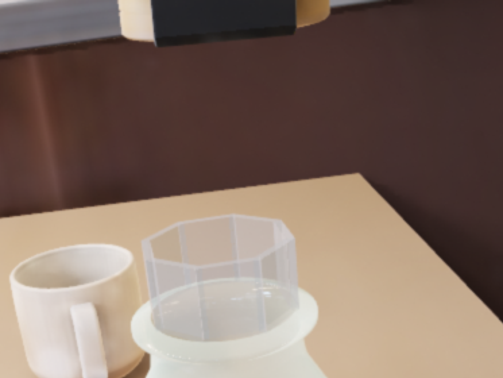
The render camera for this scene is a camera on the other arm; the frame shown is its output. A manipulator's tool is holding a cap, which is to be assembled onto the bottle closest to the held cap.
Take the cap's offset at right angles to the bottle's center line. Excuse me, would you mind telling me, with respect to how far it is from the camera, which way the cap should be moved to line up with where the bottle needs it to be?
Nearer the camera
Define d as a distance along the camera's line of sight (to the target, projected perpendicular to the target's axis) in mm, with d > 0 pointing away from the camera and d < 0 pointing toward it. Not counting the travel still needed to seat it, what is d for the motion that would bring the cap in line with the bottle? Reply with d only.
-3.8
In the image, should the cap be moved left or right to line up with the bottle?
Left
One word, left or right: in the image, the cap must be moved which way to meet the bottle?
left
